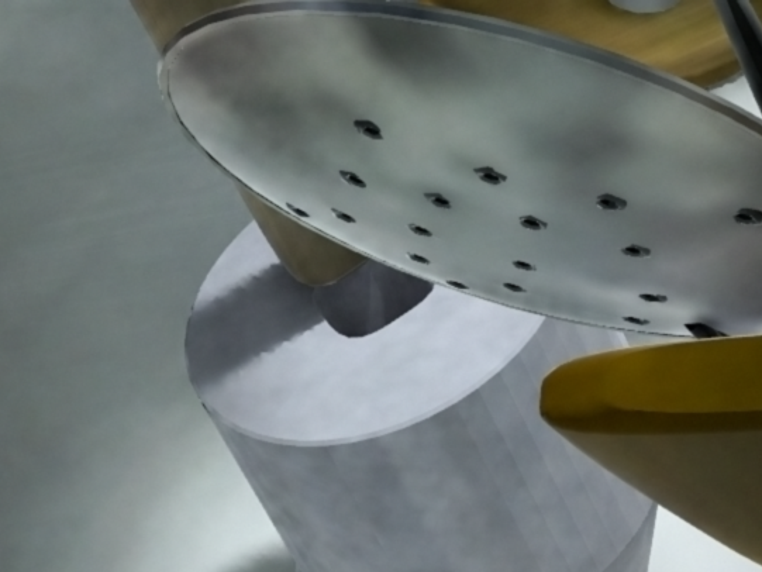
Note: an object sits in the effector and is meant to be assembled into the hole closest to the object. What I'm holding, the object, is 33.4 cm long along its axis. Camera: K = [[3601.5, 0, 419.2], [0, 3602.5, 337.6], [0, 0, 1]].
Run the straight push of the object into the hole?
Not yet. Move the object 2 mm right and 8 mm toward the camera. Then push it straight in.
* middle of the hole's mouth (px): (373, 287)
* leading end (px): (338, 250)
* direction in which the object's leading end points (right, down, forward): [0.36, 0.66, 0.66]
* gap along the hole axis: 4 mm
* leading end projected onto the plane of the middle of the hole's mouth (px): (346, 266)
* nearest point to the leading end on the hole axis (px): (365, 271)
